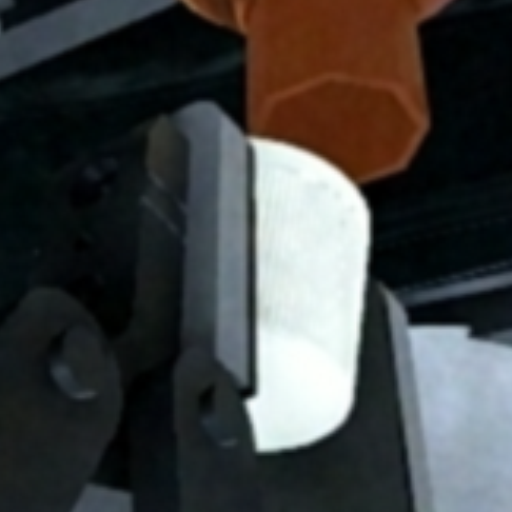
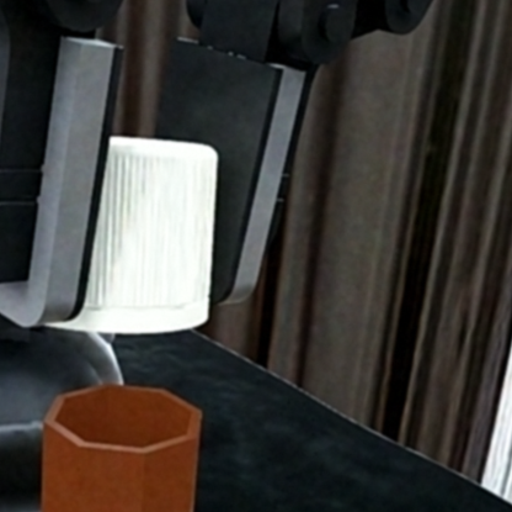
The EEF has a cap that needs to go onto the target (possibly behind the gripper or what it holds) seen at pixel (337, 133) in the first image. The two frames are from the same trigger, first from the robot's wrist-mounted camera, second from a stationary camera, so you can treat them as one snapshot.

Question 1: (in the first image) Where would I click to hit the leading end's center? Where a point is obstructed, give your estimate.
(252, 214)
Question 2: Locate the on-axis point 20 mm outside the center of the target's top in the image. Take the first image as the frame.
(345, 261)
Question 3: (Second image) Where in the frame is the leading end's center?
(111, 312)
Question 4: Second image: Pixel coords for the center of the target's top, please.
(124, 415)
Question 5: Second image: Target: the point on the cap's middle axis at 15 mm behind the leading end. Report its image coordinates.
(115, 212)
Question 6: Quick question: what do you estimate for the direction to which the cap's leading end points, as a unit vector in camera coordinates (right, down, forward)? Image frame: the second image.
[-0.07, 0.97, 0.23]
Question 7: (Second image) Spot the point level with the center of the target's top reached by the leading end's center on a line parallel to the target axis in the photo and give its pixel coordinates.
(107, 384)
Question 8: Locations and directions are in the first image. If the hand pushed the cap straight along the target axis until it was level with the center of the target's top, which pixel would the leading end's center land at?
(251, 141)
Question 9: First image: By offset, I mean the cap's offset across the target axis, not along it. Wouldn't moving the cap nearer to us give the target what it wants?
Yes
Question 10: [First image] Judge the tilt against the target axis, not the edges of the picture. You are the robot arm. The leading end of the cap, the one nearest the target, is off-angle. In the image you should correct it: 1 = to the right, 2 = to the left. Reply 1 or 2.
2
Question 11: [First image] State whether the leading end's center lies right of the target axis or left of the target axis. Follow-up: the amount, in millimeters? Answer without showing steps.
left, 11.1 mm
